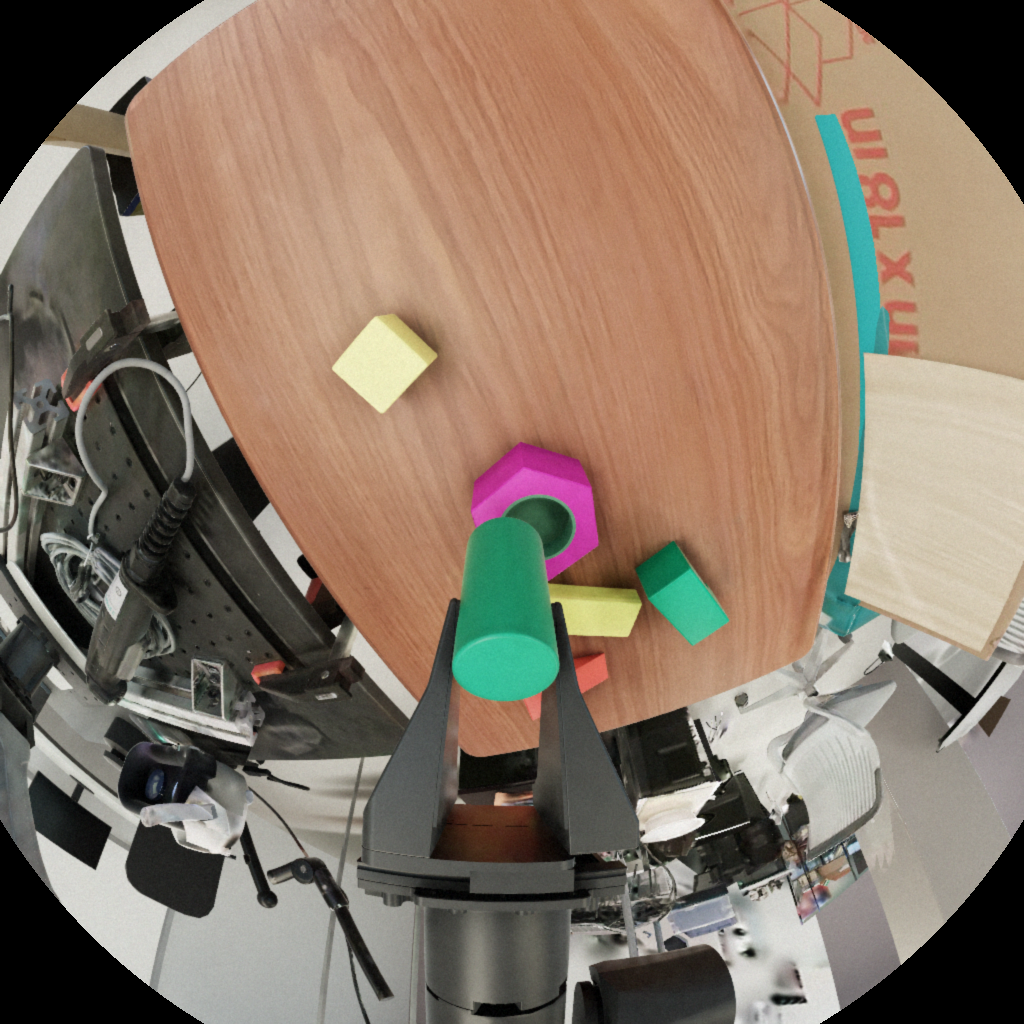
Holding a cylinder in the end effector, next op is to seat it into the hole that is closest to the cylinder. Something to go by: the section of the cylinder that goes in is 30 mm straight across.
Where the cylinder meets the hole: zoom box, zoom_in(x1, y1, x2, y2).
zoom_in(290, 440, 640, 790)
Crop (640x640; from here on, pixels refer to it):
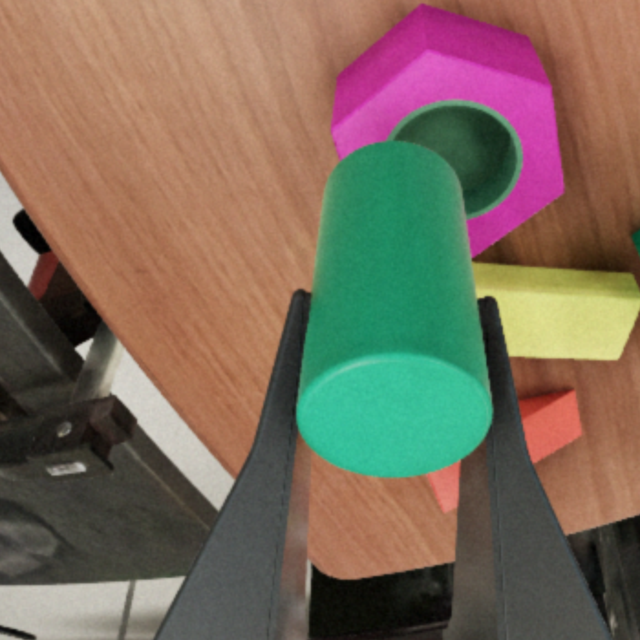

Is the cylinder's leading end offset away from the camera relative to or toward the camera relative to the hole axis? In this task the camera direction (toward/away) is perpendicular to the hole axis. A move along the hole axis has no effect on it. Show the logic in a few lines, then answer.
Leading end at (392, 199), hole at (452, 163)
Gap along the axis ≈ 23.5 mm
Pushed straight in, it lands at (391, 144)
Its miss has a component of 24.1 px toward the camera
Scale that way ≈ 3.54 px/mm
Offset = 24.1 / 3.54 = 6.8 mm
Final answer: toward

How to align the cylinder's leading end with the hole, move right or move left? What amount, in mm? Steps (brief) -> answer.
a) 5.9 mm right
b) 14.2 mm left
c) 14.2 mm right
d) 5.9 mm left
Leading end at (392, 199), hole at (452, 163)
Gap along the axis ≈ 23.5 mm
Pushed straight in, it lands at (391, 144)
Its miss has a component of 58.6 px left
Scale that way ≈ 4.12 px/mm
Offset = 58.6 / 4.12 = 14.2 mm
Final answer: c

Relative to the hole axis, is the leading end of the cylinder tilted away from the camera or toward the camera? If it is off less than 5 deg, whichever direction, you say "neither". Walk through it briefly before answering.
If it were straight, the cylinder would be seen about 34° from end-on
It's seen about 33° from end-on
Its back end leans 34 - 33 = 1° toward the camera, so its leading end points away from the camera
Final answer: neither

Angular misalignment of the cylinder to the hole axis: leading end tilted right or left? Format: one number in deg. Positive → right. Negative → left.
0
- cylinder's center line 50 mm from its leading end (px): (395, 370)
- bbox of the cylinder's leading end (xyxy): [323, 138, 462, 255]
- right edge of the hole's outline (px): (517, 158)
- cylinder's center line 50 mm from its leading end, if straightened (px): (396, 372)
